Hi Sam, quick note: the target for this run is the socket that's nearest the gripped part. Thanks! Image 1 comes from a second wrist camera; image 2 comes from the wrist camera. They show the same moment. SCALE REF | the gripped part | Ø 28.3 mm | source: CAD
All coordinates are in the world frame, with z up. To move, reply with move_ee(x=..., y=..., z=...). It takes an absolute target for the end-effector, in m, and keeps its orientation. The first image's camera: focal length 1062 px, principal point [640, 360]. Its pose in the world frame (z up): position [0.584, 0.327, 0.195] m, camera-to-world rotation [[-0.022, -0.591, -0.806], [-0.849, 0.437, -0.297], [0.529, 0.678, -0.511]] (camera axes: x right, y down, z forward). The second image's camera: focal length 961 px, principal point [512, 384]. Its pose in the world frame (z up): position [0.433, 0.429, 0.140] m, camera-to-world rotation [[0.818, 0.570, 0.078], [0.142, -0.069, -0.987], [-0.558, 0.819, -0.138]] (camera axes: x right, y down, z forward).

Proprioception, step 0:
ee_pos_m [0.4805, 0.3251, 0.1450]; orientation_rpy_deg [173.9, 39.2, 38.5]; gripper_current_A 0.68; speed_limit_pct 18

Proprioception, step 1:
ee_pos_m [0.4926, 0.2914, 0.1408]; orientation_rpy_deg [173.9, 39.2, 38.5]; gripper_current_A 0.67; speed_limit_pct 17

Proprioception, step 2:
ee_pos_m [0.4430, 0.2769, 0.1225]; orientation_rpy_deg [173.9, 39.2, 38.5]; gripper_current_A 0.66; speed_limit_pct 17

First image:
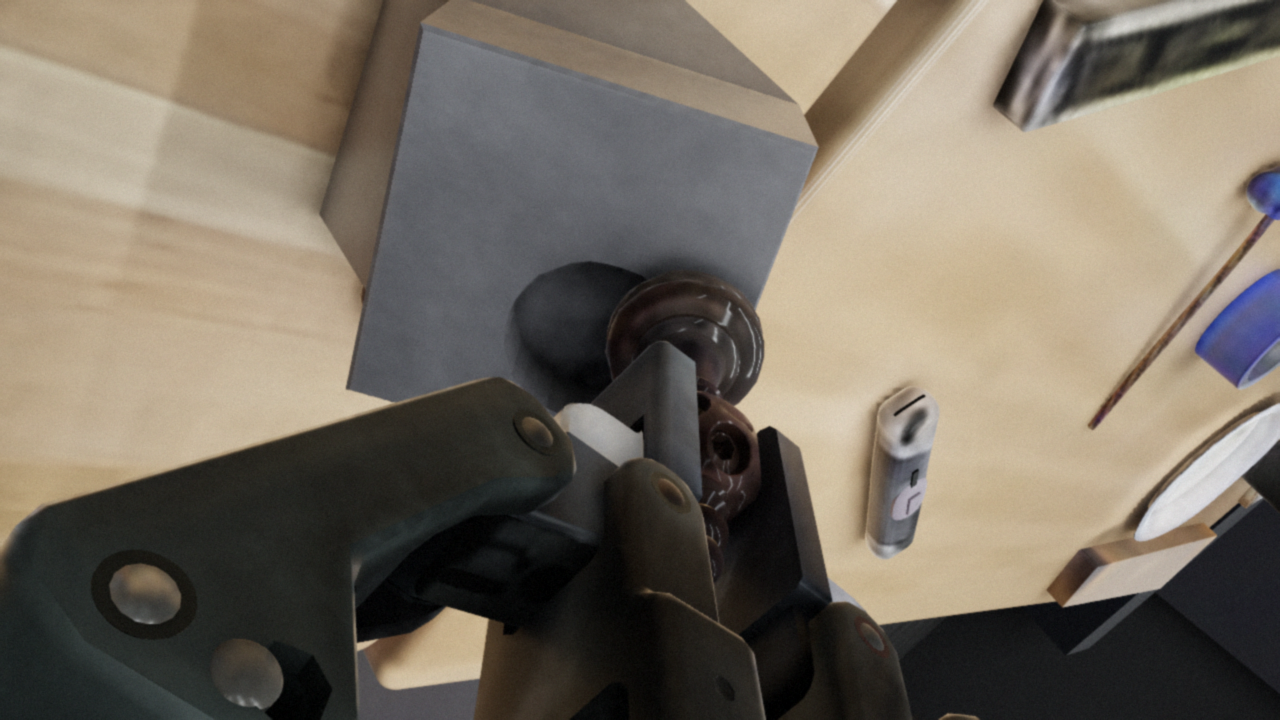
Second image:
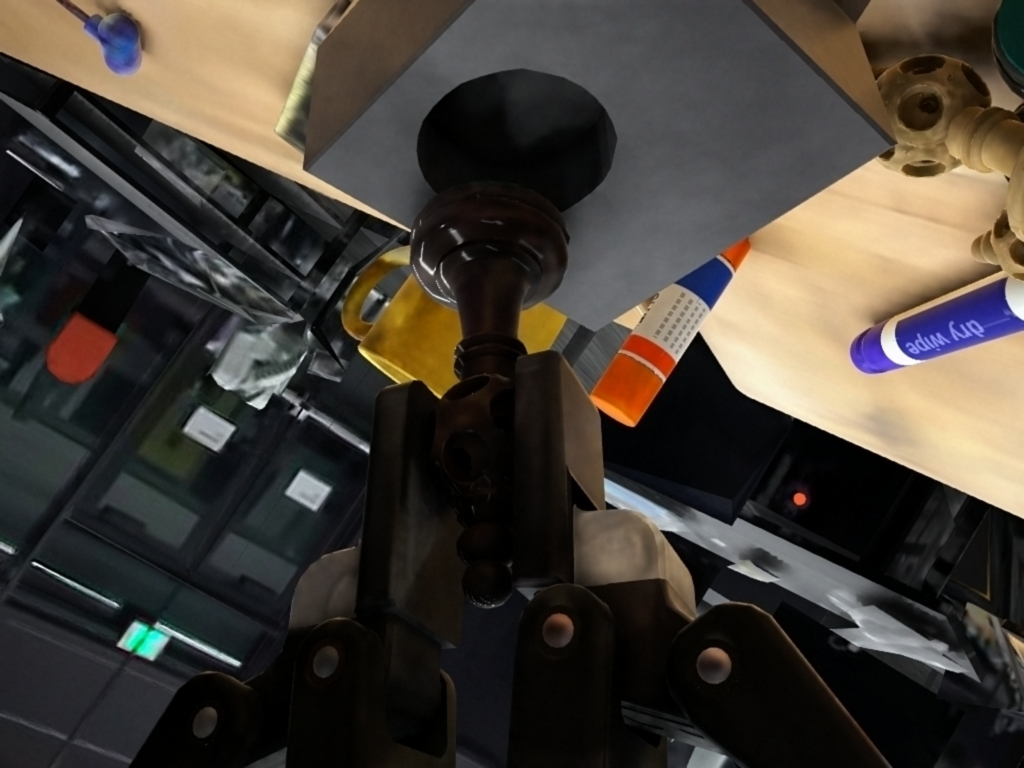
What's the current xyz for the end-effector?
[0.4430, 0.2769, 0.1225]

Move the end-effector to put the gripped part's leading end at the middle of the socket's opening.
move_ee(x=0.4392, y=0.2907, z=0.1118)

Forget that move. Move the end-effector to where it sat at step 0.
move_ee(x=0.4805, y=0.3251, z=0.1450)

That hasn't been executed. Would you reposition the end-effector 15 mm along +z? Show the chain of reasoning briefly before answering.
Now at [0.4430, 0.2769, 0.1225]
Move by [0.0000, 0.0000, 0.0150]
x: 0.4430 + 0.0000 = 0.4430
y: 0.2769 + 0.0000 = 0.2769
z: 0.1225 + 0.0150 = 0.1375
Final answer: move_ee(x=0.4430, y=0.2769, z=0.1375)
